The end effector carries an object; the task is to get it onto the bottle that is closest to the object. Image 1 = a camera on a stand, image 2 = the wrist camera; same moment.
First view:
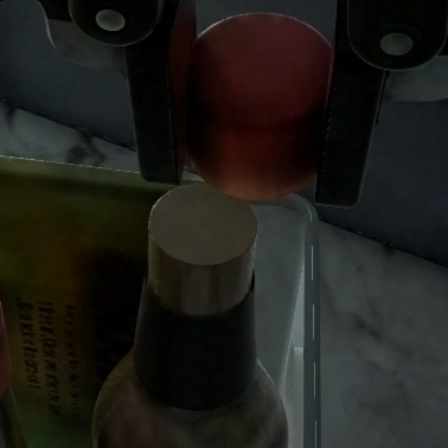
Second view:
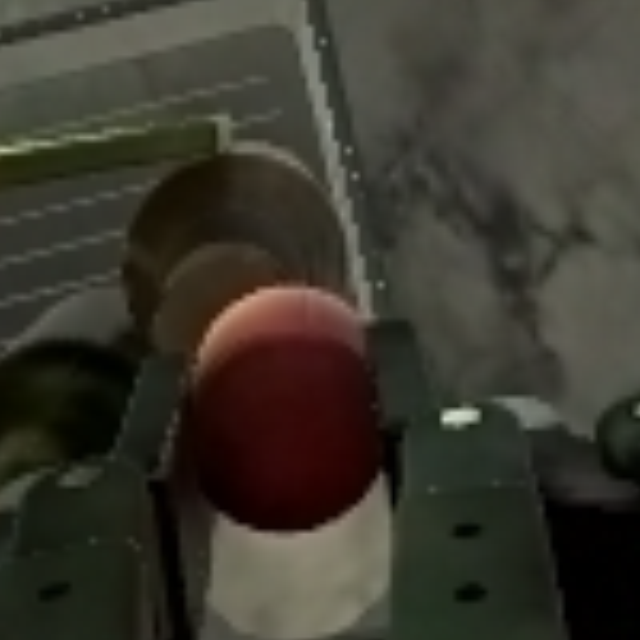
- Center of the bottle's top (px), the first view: (203, 222)
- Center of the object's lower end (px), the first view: (257, 139)
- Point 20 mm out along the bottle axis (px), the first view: (206, 151)
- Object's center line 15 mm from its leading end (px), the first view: (261, 85)
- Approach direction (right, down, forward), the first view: [0.06, 0.68, 0.73]
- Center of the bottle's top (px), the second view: (225, 326)
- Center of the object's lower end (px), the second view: (287, 378)
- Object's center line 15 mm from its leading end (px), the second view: (290, 422)
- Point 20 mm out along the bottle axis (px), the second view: (219, 350)
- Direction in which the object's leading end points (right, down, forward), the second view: [-0.09, -0.07, 0.99]
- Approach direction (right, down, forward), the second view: [-0.08, 0.08, 0.99]
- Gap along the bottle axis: 28 mm
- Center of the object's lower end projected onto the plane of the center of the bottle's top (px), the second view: (286, 340)
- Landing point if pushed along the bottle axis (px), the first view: (246, 242)
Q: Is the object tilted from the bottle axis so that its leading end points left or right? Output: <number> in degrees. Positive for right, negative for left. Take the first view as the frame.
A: 1
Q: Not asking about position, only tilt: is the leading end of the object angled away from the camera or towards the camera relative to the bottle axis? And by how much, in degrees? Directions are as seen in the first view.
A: Away, 9°
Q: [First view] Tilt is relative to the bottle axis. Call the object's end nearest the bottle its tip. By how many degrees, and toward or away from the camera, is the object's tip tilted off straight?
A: 9 degrees, away from the camera.
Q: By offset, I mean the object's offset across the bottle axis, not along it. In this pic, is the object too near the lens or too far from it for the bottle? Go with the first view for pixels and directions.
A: Too near
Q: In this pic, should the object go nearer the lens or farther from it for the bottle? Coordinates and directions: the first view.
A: Farther
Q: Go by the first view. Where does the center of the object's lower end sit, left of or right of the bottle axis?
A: Right
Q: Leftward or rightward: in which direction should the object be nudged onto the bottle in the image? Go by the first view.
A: Leftward
